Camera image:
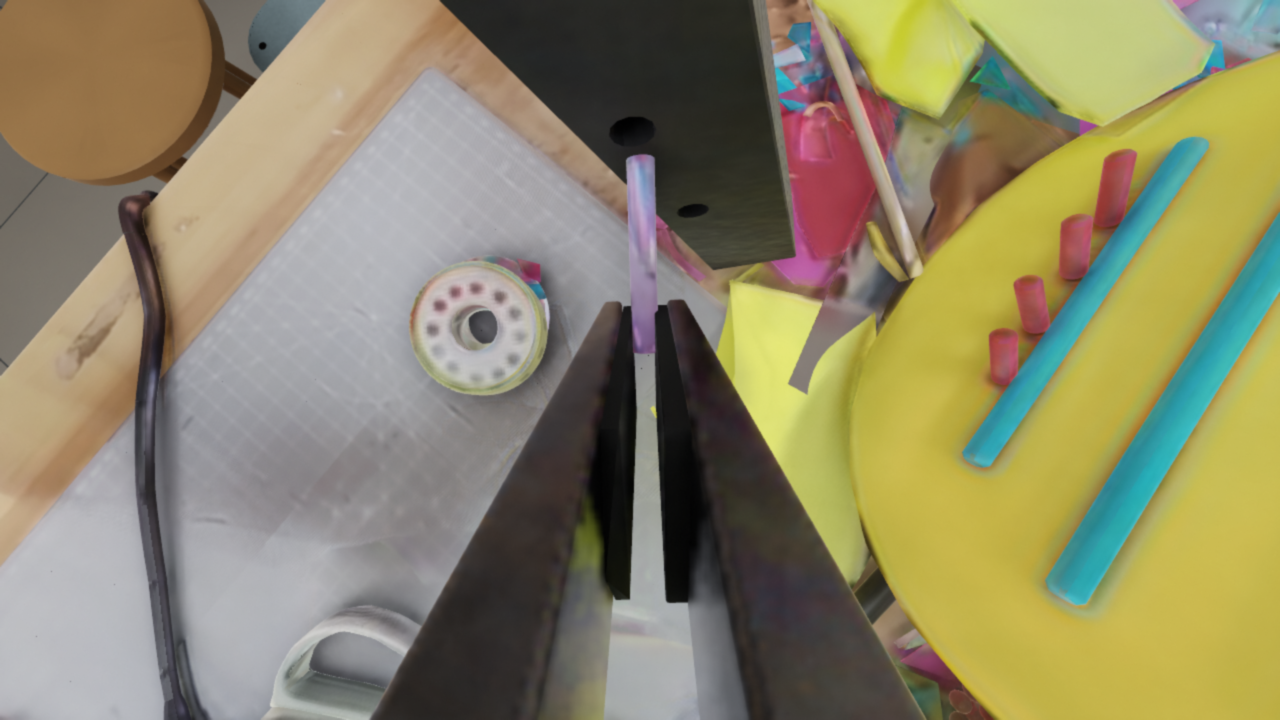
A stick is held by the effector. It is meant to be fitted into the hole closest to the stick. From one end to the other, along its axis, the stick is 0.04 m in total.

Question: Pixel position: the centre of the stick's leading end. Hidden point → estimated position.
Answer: x=640, y=158

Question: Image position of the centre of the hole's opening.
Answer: x=632, y=132

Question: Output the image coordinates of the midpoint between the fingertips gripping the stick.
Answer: x=646, y=360

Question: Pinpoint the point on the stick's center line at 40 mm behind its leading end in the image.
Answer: x=645, y=350

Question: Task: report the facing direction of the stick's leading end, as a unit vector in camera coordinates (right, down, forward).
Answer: [-0.03, -0.99, -0.14]

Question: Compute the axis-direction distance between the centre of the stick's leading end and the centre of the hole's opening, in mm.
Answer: 3 mm

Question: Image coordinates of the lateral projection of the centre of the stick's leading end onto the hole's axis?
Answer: x=633, y=148

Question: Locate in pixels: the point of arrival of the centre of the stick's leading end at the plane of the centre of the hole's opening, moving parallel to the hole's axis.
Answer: x=639, y=143

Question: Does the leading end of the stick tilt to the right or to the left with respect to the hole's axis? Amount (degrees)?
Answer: Right, 1°

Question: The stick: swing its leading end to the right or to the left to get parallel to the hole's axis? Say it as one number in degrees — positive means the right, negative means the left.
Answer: -1

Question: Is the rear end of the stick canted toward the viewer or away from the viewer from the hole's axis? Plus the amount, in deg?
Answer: Away, 11°

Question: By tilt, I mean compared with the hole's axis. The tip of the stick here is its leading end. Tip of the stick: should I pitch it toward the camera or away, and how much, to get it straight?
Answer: Away, 11°

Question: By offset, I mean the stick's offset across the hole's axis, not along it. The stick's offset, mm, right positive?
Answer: 1 mm

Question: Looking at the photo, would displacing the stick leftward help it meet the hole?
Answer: Yes

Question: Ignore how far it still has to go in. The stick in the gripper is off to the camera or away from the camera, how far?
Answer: Away from the camera, 4 mm.

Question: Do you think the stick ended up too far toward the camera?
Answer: No
